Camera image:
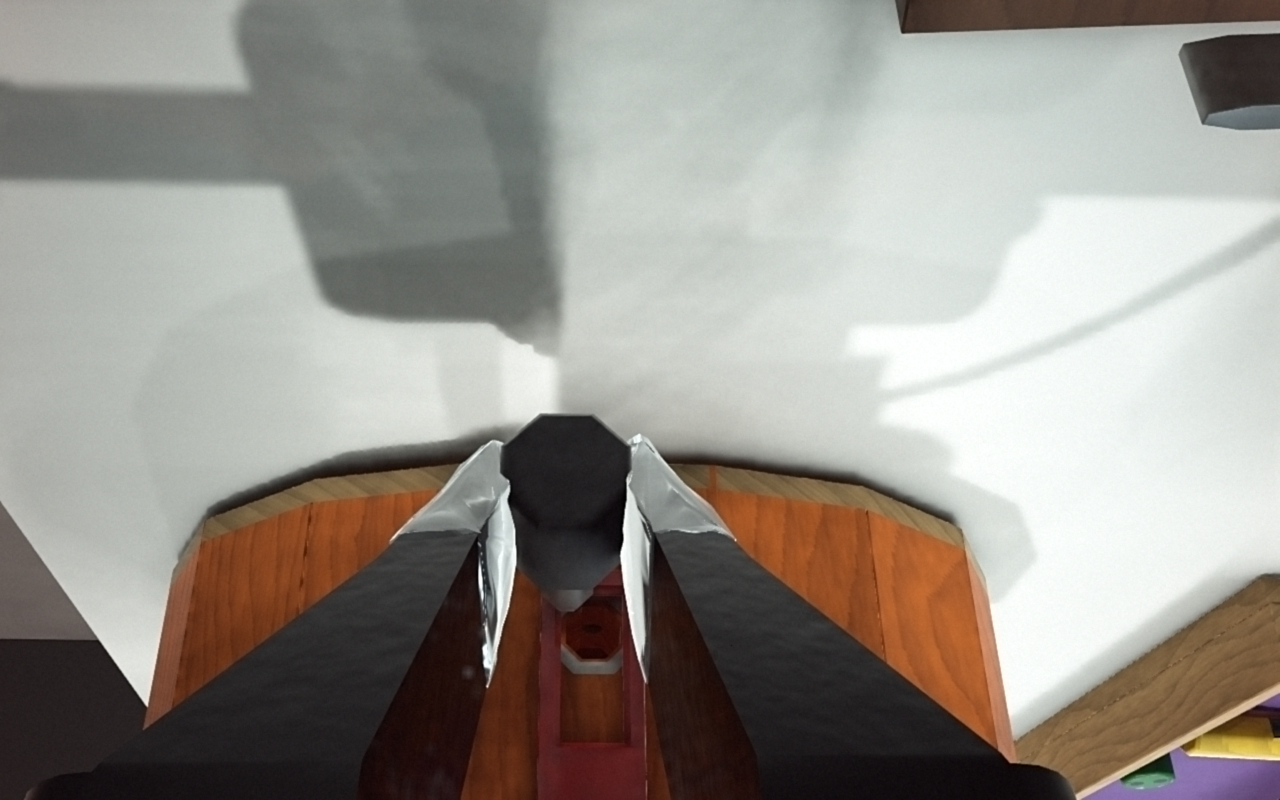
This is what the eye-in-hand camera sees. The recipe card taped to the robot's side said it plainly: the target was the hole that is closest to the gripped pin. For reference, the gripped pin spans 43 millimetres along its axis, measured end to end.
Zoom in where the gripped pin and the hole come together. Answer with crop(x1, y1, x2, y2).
crop(280, 340, 740, 800)
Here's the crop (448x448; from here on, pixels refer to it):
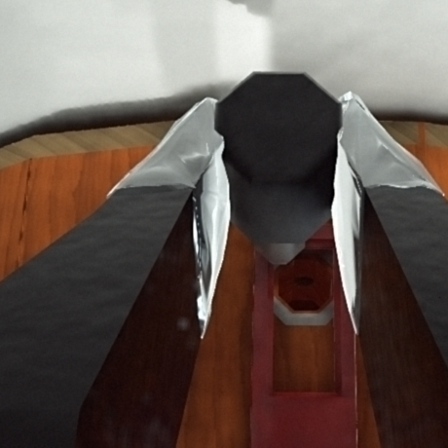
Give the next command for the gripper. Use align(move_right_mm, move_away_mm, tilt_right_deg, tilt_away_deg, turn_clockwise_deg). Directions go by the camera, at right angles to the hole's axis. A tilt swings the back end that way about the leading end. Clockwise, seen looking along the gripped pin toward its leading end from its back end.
align(4.4, -10.3, 0, 1, 0)
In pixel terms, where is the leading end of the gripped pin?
(279, 249)
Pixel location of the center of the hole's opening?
(304, 315)
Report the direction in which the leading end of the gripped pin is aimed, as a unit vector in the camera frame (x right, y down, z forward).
[-0.04, 0.52, 0.85]
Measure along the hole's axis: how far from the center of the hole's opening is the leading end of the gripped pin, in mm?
2 mm
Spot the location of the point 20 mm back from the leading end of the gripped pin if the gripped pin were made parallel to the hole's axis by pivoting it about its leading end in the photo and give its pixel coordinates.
(280, 194)
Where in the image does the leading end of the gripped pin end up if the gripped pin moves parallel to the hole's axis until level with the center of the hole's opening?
(279, 254)
